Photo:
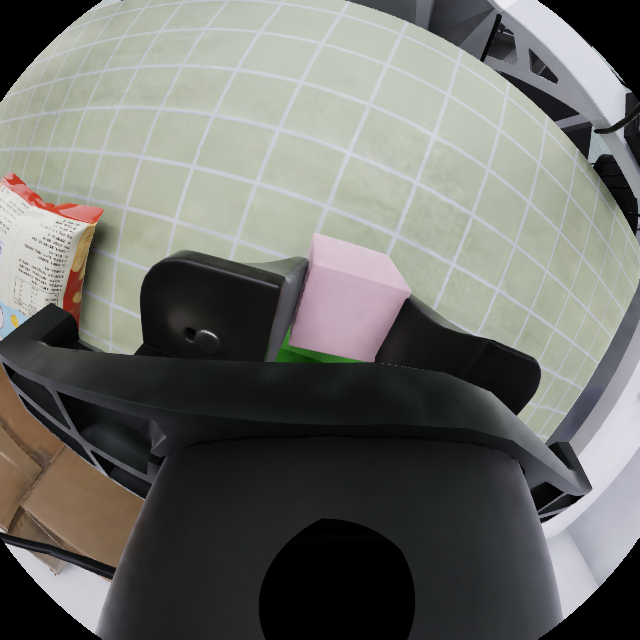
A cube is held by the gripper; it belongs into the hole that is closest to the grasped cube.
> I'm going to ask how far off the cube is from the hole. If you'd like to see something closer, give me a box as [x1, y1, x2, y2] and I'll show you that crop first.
[210, 210, 440, 440]
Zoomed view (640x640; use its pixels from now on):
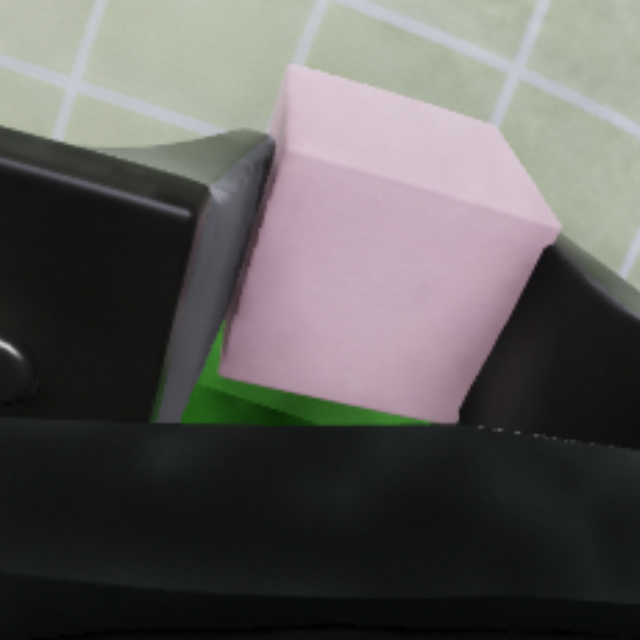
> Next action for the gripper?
Tilt the cube's back end 15 deg to the far side, pivoting on its leading end. Roll it 5 deg clockwise, as seen from its back end. Move the cube 0.35 cm left and 0.27 cm to the near side. Then slide it straight in.
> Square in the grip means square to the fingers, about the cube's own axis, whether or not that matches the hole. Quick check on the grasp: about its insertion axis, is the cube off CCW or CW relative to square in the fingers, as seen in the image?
CCW
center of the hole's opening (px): [259, 454]
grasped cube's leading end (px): [334, 331]
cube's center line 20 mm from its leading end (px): [377, 222]
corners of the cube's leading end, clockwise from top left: [233, 249], [422, 295], [455, 429], [216, 379]
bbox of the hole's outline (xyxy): [134, 374, 369, 550]
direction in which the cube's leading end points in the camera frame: [-0.28, 0.79, 0.54]
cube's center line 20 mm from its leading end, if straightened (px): [383, 214]
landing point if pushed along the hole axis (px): [282, 455]
